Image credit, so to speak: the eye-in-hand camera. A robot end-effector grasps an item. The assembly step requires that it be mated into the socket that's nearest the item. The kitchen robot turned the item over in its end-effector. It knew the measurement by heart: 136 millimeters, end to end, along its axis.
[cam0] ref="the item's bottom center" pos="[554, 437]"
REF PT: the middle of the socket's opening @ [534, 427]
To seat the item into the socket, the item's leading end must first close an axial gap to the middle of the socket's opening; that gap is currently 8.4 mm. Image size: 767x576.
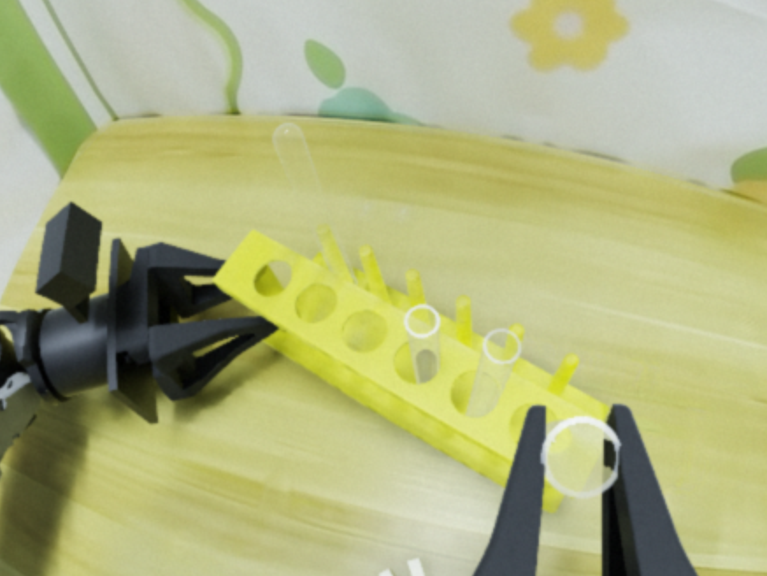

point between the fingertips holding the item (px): [576, 416]
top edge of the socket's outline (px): [534, 403]
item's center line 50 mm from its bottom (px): [560, 441]
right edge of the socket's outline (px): [559, 427]
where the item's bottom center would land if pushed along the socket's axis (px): [551, 440]
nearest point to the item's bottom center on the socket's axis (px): [536, 423]

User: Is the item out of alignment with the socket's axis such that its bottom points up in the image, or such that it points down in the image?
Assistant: up

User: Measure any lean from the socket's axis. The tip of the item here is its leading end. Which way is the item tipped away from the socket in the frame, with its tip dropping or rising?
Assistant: rising

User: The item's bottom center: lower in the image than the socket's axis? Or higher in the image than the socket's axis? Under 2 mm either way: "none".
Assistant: lower

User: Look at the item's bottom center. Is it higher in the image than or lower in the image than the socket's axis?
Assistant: lower
